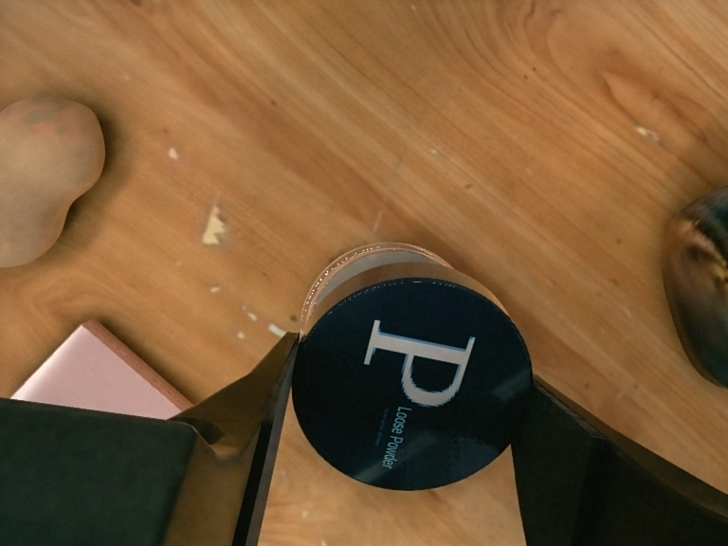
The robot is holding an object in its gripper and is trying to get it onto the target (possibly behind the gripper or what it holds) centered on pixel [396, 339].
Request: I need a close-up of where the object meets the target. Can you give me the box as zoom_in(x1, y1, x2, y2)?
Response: zoom_in(230, 150, 580, 500)
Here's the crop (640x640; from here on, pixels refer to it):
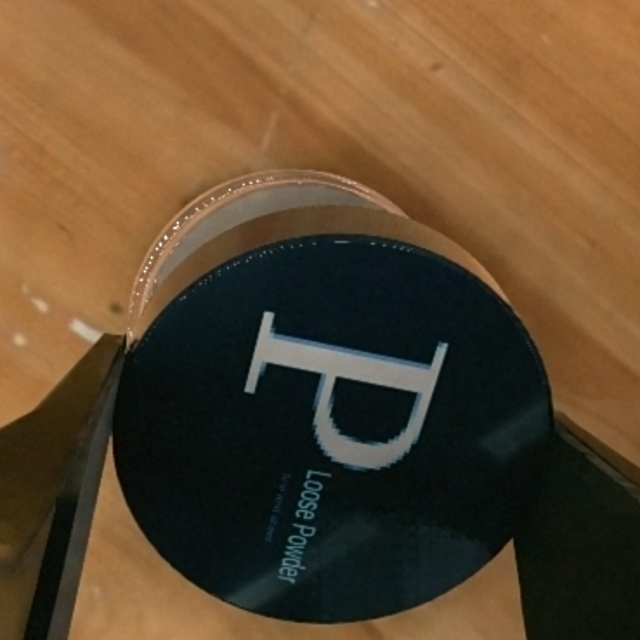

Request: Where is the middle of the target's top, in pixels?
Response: (303, 346)

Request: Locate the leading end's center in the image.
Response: (325, 398)

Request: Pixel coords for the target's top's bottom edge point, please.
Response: (302, 509)

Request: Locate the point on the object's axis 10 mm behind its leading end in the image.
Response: (331, 430)

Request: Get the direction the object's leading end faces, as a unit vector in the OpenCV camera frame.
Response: [-0.01, -0.32, 0.95]

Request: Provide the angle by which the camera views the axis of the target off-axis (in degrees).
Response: 14°

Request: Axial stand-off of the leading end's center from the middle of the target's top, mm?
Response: Can't tell exactly when looking along the axis: about 8 to 27 mm. A look from the side would settle it.

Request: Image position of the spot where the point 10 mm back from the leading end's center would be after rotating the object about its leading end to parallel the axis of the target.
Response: (337, 413)

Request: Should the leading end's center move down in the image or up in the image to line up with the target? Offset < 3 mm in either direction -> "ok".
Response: Up

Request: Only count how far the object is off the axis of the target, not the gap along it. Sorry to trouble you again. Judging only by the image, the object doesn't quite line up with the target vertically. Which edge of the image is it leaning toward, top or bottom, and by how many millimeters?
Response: Bottom, 5.2 mm

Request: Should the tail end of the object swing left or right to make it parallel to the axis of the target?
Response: Right

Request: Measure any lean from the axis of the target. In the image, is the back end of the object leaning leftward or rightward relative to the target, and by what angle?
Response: Leftward, 5°

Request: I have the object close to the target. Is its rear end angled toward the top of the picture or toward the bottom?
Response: Bottom

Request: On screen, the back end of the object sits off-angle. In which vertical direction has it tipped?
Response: Down

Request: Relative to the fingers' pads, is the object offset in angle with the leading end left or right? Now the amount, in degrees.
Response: 0°
